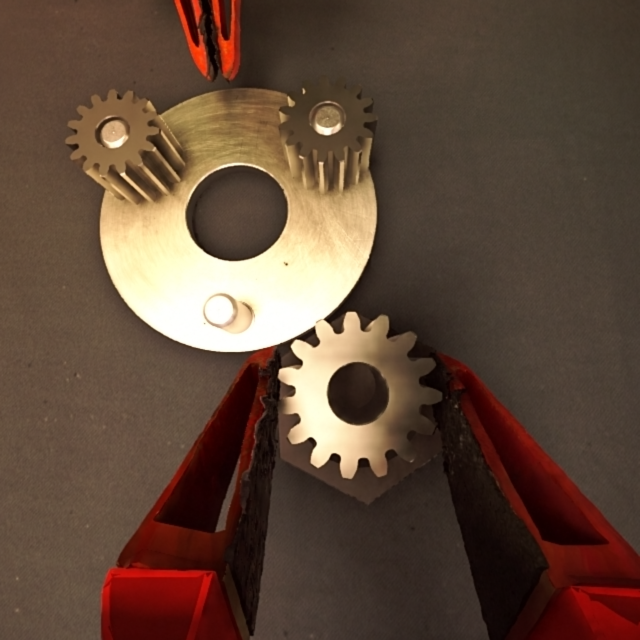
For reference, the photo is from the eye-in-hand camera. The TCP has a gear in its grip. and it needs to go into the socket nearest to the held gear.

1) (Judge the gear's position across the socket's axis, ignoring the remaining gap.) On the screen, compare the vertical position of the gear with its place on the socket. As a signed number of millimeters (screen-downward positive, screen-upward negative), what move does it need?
+7 mm
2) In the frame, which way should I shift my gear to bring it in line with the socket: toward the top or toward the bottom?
bottom
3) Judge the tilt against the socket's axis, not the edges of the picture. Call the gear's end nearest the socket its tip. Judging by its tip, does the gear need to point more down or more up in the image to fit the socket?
down
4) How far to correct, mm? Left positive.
-3 mm
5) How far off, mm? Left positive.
3 mm
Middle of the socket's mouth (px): [358, 403]
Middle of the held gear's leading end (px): [352, 384]
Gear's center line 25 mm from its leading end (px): [357, 393]
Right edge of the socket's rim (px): [421, 403]
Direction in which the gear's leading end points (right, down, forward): [0.04, 0.10, 0.99]
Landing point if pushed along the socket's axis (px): [350, 383]
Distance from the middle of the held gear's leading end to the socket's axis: 0.8 cm
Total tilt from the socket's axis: 3°
